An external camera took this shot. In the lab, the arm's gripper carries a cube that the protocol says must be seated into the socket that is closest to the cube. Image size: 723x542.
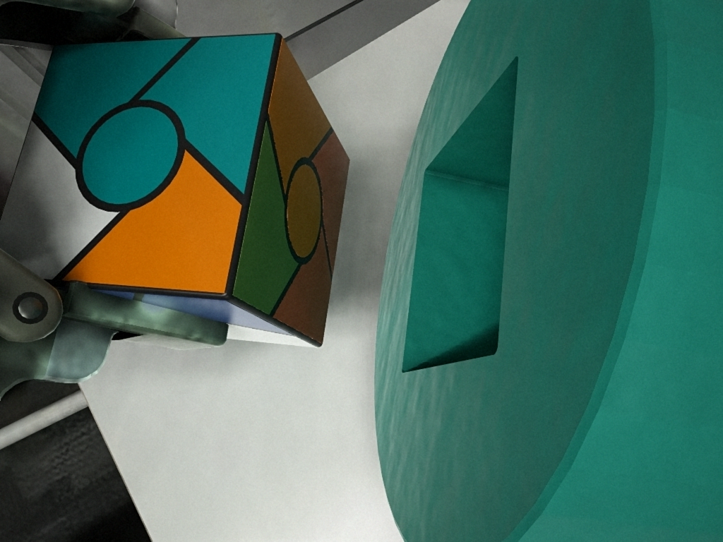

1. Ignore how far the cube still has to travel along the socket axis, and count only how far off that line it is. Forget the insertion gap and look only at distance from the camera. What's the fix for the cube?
Move it toward the camera.
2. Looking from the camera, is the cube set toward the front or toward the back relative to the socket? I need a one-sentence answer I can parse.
It is set toward the back.
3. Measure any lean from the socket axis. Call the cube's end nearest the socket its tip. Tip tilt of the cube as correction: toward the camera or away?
As correction, the tip should be tilted 24° away from the camera.
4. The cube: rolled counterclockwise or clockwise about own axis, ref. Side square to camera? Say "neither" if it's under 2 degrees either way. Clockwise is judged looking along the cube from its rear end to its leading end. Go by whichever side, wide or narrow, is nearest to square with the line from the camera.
counterclockwise
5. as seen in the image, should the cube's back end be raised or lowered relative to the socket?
it should be raised.
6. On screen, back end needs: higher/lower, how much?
Higher, 9°
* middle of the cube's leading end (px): (305, 211)
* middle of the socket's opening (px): (451, 237)
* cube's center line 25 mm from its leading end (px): (212, 207)
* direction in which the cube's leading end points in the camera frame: [0.96, 0.06, -0.26]
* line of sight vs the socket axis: 72 degrees
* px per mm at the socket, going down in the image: 4.1
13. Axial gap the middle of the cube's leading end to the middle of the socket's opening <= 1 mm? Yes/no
no
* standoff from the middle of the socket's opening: 3.58 cm
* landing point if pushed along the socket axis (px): (446, 239)
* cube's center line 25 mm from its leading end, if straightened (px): (199, 190)
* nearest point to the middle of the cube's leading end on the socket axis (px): (306, 209)
